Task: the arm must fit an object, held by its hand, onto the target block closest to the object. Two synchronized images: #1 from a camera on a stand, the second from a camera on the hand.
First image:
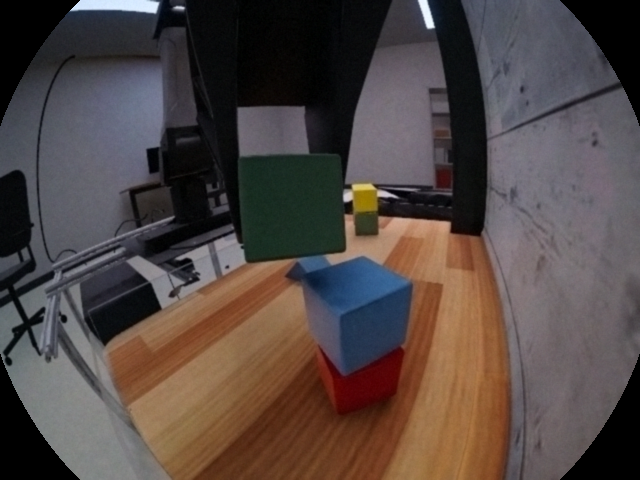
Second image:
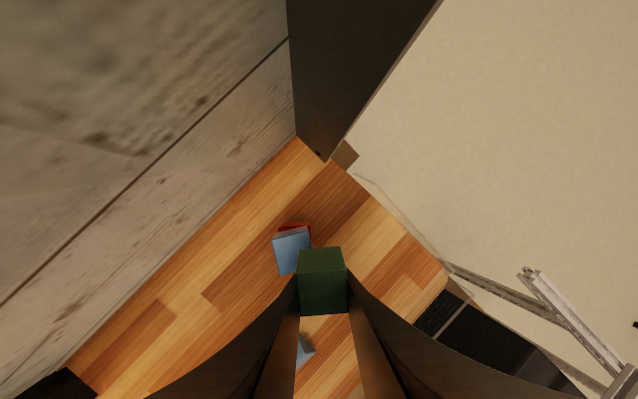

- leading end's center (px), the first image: (289, 251)
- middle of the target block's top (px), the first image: (354, 278)
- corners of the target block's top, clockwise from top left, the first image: (299, 273), (364, 254), (415, 281), (339, 315)
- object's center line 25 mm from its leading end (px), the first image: (284, 176)
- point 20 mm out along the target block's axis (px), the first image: (352, 222)
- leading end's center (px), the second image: (321, 265)
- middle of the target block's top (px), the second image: (293, 253)
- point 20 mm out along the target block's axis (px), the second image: (292, 262)
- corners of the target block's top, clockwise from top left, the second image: (270, 239), (308, 230), (316, 267), (279, 276)
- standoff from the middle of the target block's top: 11.4 mm
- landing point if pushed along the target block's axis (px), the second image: (319, 260)
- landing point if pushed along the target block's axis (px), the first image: (294, 281)

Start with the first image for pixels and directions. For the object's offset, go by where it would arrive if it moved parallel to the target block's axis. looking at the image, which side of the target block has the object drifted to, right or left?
left

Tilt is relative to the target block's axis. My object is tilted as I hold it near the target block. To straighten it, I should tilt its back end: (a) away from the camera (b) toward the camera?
b

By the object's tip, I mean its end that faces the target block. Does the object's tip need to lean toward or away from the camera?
It needs to lean away from the camera.

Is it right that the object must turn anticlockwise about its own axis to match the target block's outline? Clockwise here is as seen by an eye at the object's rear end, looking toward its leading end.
yes

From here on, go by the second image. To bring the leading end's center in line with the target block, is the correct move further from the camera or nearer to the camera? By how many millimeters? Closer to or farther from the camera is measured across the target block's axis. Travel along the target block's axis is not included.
nearer, 7.9 mm

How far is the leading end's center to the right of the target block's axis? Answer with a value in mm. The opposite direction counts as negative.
19.5

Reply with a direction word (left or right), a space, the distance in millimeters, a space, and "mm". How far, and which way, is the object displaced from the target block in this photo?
right 19.5 mm

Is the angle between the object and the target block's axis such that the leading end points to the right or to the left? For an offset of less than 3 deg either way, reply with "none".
right
